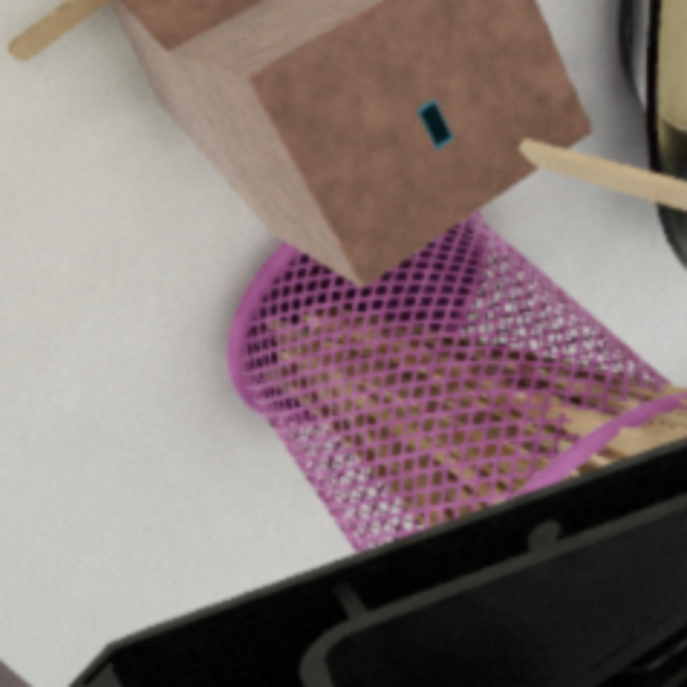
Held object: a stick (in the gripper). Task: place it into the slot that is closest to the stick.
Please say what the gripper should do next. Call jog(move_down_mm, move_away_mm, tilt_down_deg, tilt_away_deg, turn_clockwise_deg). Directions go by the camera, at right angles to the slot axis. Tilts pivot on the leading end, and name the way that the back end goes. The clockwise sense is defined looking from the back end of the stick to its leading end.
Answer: jog(0.0, 0.3, 0, -1, 16)
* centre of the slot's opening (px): [435, 124]
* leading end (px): [526, 151]
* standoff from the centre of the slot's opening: 29.9 mm
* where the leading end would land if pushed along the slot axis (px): [433, 123]
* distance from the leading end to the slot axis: 0.3 mm
